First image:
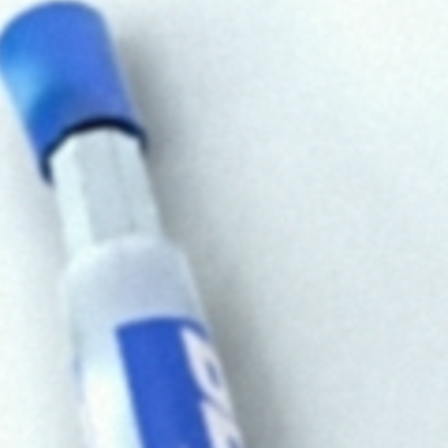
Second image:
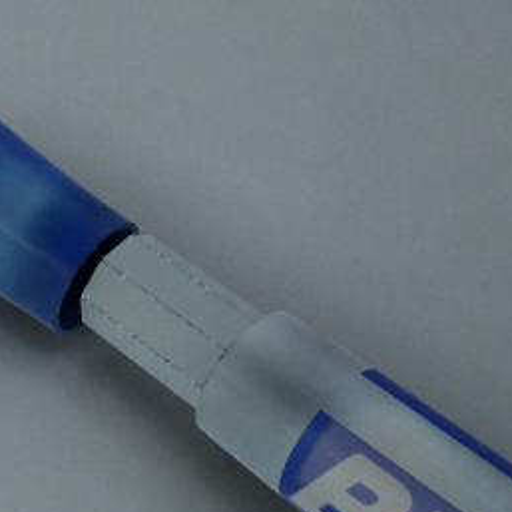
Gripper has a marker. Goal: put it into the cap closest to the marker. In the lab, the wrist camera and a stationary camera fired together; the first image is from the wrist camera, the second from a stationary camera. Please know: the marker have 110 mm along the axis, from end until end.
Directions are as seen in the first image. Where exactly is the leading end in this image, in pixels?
(95, 160)

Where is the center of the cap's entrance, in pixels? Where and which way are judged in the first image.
(93, 155)

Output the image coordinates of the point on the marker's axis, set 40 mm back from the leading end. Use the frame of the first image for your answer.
(158, 423)

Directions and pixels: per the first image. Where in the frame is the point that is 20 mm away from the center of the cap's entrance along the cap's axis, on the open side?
(137, 269)

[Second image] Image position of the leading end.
(117, 278)

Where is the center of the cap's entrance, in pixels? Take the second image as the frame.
(97, 279)

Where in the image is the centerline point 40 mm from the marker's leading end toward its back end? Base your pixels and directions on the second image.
(402, 487)

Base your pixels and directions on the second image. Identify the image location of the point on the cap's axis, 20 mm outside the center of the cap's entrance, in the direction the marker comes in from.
(236, 375)

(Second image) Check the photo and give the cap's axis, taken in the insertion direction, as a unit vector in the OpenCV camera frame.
[-0.73, -0.52, 0.45]

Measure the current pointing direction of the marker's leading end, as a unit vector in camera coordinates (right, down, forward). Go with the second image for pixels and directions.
[-0.66, -0.52, 0.53]

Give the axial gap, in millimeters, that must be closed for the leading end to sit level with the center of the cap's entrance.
2.1 mm

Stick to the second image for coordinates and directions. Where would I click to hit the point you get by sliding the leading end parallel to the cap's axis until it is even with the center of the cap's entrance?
(102, 268)

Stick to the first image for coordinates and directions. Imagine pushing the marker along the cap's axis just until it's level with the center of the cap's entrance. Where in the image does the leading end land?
(91, 149)

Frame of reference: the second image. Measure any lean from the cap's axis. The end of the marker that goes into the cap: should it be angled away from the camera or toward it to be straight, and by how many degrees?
Toward the camera, 6°

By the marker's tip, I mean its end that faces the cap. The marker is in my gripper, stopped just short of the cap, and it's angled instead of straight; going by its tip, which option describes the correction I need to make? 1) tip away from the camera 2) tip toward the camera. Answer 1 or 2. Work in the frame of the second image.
2

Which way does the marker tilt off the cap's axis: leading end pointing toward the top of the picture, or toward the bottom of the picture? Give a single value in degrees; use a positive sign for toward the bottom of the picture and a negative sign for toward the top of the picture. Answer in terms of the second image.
-2

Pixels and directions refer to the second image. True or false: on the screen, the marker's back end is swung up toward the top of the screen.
False

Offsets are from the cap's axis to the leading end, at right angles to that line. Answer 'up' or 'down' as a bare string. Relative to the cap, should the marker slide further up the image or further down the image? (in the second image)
down

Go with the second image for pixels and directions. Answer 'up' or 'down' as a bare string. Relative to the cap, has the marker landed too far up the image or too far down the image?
up

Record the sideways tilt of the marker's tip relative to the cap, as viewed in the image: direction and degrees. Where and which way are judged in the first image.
Right, 6°
